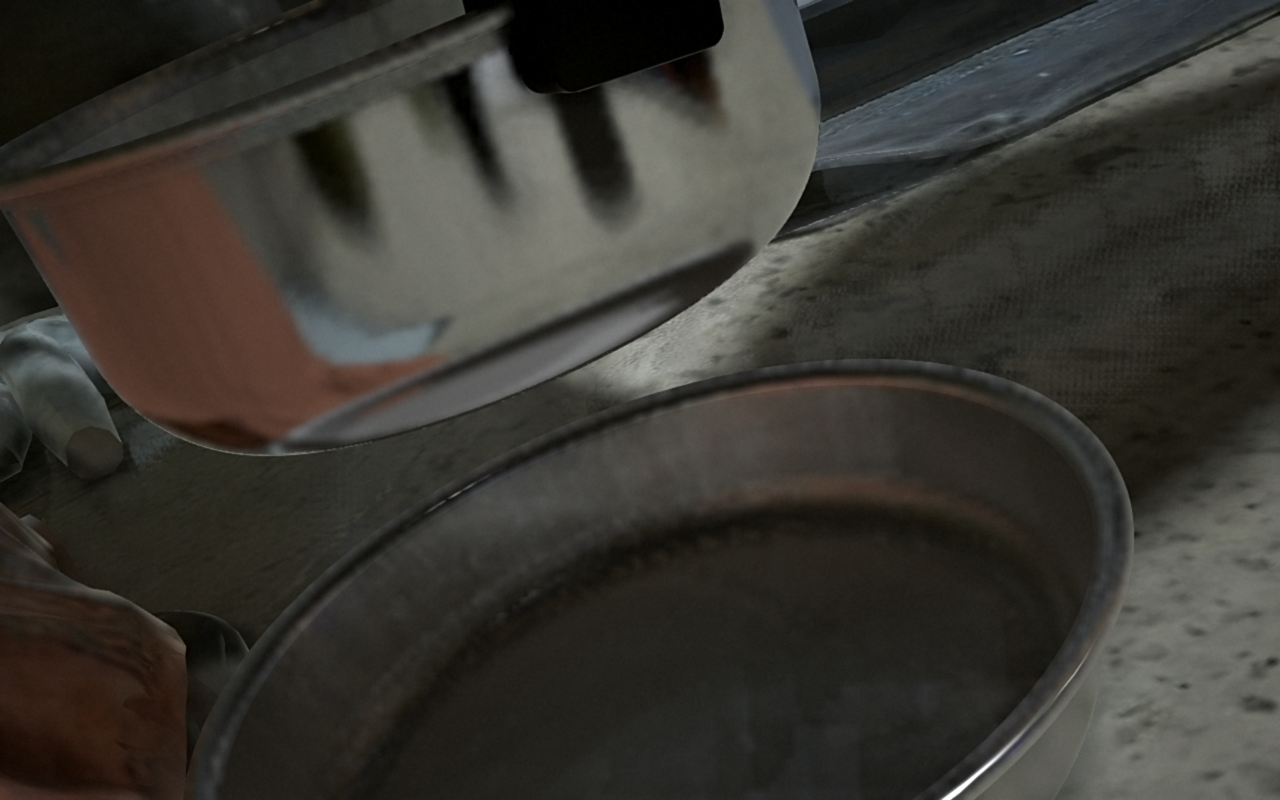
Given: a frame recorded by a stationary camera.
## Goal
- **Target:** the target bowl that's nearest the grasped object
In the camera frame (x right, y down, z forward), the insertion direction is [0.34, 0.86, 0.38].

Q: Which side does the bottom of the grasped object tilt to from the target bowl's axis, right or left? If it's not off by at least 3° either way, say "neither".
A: neither
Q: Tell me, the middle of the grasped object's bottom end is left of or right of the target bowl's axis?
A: left
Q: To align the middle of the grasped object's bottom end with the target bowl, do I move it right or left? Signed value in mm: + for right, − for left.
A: 2
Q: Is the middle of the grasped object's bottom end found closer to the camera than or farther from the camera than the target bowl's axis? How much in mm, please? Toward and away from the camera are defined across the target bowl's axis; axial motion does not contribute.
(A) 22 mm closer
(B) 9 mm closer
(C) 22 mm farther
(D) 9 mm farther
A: C
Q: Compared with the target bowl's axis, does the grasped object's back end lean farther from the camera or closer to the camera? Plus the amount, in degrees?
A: farther, 1°
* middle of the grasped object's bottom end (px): (495,293)
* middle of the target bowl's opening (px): (633,591)
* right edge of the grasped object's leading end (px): (788,171)
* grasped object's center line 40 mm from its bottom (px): (380,23)
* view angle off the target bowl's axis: 61°
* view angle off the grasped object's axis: 74°
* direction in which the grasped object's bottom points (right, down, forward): [0.34, 0.86, 0.37]
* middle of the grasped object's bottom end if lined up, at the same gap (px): (525,333)
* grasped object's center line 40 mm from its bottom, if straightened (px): (381,22)
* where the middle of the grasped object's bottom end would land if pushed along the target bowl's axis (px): (595,531)
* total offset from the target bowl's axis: 22 mm
